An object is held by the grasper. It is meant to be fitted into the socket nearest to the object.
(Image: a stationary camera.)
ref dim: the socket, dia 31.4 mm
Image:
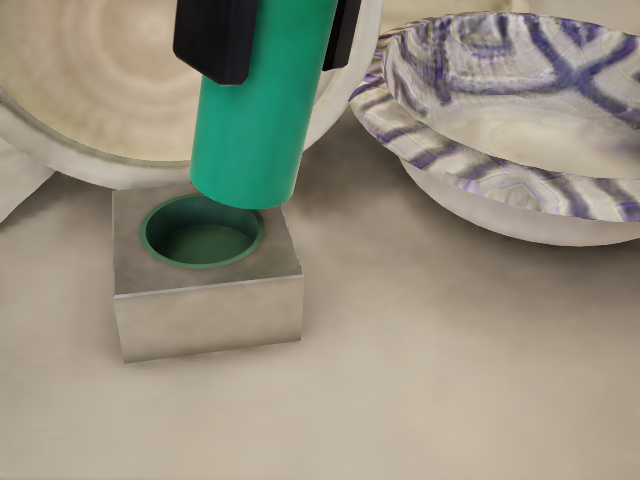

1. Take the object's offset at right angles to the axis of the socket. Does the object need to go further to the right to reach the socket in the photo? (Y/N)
N
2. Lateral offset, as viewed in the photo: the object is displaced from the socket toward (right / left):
Right
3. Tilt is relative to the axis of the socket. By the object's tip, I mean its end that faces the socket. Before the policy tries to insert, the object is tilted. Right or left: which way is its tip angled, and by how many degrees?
Left, 9.9 degrees
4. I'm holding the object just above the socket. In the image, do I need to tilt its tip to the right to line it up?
Yes
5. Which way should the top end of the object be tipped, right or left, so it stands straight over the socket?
It should be tipped left.
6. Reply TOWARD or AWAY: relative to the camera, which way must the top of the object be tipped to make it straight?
TOWARD
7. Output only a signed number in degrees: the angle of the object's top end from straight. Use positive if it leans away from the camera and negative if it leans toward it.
2.4
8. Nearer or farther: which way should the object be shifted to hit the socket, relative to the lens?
Nearer
